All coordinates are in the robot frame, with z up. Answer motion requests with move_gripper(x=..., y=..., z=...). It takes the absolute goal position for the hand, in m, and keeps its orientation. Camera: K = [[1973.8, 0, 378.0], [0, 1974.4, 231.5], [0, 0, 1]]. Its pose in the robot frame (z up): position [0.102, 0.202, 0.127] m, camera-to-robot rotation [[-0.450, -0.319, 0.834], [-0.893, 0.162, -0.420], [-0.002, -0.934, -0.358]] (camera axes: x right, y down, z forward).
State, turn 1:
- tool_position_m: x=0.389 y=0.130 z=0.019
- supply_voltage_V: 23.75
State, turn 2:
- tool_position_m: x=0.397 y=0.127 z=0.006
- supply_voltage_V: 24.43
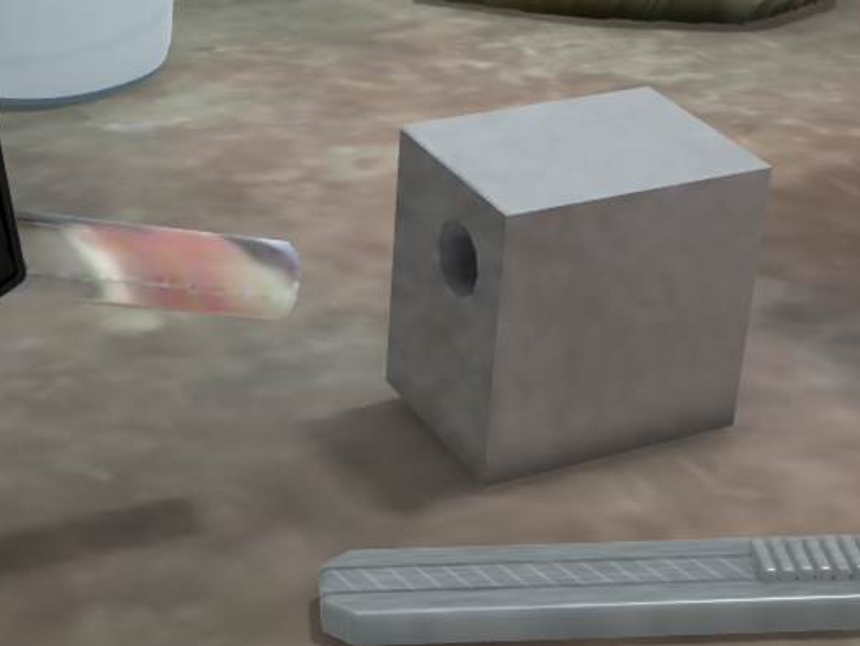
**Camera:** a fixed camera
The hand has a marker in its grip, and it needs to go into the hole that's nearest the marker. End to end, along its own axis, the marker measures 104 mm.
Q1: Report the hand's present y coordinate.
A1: 0.127

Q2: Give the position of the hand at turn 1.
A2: x=0.389 y=0.130 z=0.019
